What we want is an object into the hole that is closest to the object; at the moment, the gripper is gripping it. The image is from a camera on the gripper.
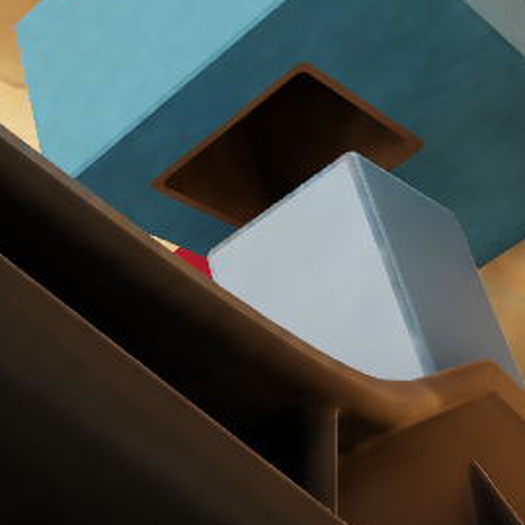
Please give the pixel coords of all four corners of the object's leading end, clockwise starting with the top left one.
(201, 250), (349, 144), (456, 211), (319, 300)
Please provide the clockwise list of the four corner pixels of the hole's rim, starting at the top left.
(159, 184), (302, 69), (416, 146), (283, 242)
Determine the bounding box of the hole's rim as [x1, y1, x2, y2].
[159, 69, 416, 242]
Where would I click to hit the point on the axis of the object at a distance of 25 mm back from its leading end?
(382, 375)
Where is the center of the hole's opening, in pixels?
(292, 164)
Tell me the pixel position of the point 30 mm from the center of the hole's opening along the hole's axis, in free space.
(350, 328)
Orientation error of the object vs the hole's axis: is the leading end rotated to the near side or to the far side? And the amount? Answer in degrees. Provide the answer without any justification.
near side, 0.5°
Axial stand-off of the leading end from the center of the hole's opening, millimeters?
12.5 mm
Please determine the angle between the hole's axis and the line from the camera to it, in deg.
52.9°
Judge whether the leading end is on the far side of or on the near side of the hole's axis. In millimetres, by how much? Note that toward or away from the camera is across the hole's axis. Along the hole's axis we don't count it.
far side, 2.0 mm
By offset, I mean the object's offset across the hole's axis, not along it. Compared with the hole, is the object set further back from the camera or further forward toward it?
Further back
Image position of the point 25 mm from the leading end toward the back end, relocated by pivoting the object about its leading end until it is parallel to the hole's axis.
(385, 373)
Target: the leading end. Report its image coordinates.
(333, 230)
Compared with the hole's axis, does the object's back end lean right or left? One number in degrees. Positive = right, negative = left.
-1.2
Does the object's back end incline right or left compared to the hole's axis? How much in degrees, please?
left, 1.2°
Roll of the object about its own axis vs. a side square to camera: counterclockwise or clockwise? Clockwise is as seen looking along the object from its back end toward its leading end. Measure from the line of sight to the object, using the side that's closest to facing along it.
counterclockwise
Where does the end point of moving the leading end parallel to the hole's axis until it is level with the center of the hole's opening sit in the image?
(309, 166)
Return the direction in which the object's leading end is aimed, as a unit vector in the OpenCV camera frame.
[-0.28, -0.82, 0.49]
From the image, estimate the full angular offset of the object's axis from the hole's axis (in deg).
1.3°
